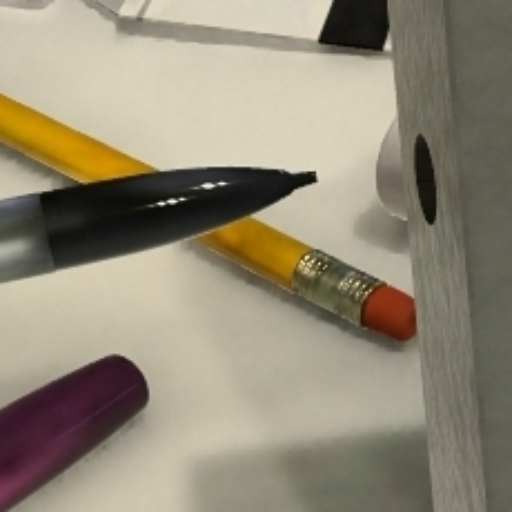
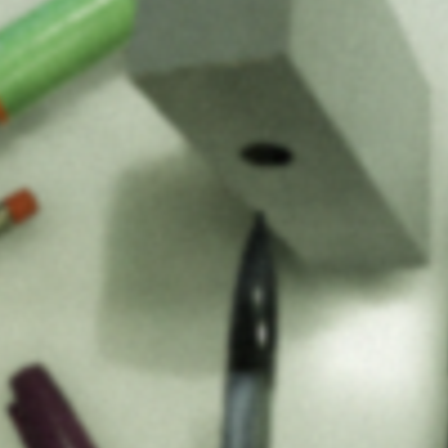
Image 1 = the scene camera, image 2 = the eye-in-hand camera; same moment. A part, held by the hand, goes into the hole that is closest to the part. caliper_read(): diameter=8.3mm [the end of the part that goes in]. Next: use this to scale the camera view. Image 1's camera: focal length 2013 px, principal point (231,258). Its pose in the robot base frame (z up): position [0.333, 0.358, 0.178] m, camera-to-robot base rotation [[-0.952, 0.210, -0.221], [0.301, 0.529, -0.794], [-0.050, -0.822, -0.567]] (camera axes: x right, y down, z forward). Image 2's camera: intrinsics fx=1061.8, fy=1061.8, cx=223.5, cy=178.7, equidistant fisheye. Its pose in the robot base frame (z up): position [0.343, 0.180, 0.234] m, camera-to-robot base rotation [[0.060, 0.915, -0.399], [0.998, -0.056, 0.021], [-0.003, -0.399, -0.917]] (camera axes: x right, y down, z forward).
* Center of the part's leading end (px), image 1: (316,176)
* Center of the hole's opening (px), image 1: (425,179)
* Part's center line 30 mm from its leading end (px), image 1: (33,235)
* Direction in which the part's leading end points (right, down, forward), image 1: [0.98, -0.20, 0.08]
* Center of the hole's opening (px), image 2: (266,155)
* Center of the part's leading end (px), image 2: (260,211)
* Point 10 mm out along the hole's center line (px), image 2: (262,207)
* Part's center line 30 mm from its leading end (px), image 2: (249,386)
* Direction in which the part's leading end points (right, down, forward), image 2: [0.07, -0.94, 0.33]
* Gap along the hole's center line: 11.6 mm
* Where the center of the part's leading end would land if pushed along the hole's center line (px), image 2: (264,150)
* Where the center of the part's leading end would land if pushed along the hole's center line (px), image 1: (424,162)
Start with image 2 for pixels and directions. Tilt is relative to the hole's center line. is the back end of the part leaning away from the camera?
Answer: yes
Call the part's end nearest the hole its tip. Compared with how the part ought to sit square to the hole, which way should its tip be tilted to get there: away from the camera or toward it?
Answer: Away from the camera
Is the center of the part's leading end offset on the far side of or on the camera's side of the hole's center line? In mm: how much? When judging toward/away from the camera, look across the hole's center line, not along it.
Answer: Camera's side, 1.9 mm
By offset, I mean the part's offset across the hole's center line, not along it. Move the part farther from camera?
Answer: Yes
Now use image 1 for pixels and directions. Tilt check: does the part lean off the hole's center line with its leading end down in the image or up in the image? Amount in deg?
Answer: Up, 4.2 degrees
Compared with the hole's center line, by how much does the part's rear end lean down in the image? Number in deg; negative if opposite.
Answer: 4.2
